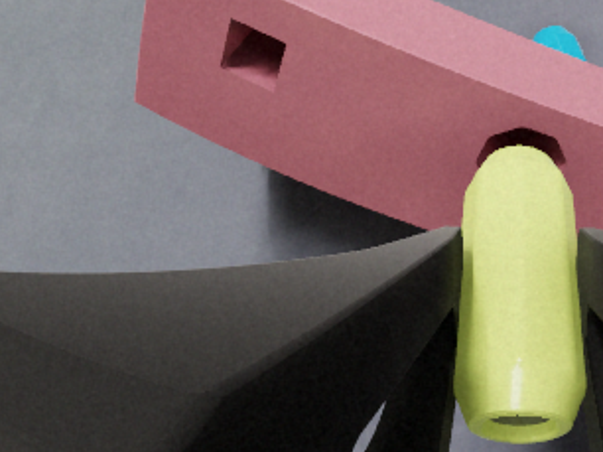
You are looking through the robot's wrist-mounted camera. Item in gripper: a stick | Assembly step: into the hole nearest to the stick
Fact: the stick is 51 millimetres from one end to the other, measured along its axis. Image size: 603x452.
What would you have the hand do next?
Tilt the stick's tail end 5° nearer to the camera, pivoting on its leading end. Move the stick 1 mm to the right and 11 mm further from the camera. Then guide it straight in.
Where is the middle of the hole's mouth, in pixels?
(521, 163)
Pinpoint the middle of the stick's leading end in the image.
(518, 171)
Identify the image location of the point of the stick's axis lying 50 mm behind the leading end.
(519, 420)
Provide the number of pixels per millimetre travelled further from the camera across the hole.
3.5
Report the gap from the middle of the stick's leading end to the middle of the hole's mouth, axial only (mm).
16 mm
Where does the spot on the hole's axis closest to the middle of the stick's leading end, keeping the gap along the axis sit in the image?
(521, 212)
